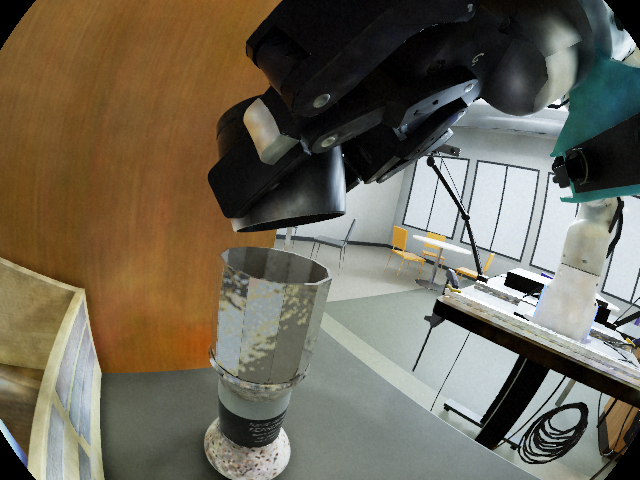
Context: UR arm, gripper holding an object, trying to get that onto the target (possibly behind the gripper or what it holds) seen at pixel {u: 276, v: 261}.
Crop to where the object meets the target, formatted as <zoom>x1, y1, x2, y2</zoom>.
<zoom>120, 140, 340, 360</zoom>
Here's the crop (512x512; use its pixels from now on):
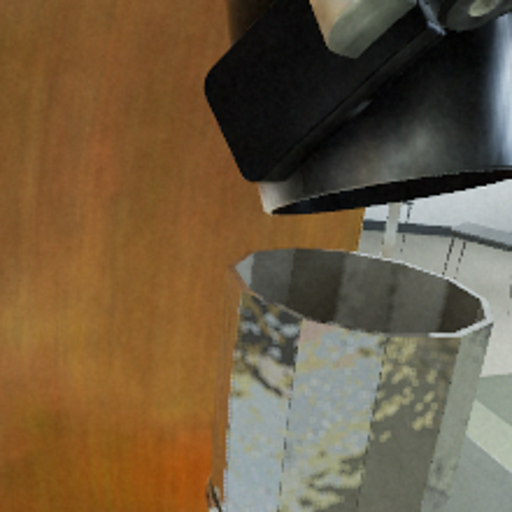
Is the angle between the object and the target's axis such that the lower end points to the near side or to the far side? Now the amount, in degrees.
13° to the near side
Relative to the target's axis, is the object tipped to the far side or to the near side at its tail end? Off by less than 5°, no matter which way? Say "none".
Far side
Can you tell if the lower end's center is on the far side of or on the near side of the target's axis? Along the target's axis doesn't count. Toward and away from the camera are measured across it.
Far side
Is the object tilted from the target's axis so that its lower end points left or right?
Right
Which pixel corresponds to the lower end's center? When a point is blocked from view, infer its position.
(397, 195)
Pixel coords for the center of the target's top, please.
(363, 283)
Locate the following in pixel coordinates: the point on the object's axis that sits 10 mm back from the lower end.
(388, 144)
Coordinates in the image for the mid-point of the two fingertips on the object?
(327, 154)
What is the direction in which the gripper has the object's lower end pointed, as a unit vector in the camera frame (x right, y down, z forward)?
[0.17, 0.99, 0.00]
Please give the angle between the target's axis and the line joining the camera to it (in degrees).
73
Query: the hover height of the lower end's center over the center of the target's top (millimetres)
16.4
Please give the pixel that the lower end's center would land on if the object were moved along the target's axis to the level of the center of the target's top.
(381, 276)
